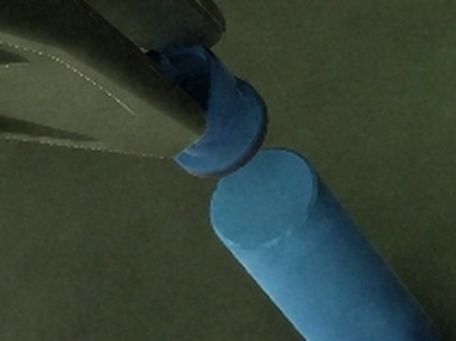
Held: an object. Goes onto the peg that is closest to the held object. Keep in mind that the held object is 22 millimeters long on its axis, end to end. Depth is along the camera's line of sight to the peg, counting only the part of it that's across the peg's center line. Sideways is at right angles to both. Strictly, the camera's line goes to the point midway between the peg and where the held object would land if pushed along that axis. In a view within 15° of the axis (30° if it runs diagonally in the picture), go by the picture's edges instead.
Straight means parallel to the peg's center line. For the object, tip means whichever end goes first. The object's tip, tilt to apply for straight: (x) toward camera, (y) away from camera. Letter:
x
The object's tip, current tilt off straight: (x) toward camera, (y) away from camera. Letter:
y
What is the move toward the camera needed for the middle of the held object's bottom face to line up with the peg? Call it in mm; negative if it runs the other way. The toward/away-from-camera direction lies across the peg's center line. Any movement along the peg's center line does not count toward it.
6.1
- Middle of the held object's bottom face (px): (221, 130)
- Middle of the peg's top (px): (262, 196)
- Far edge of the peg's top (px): (233, 161)
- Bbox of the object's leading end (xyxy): [172, 82, 270, 179]
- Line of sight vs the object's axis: 35 degrees
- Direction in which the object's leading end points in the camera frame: [0.37, 0.43, 0.82]
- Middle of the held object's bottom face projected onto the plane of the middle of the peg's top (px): (248, 163)
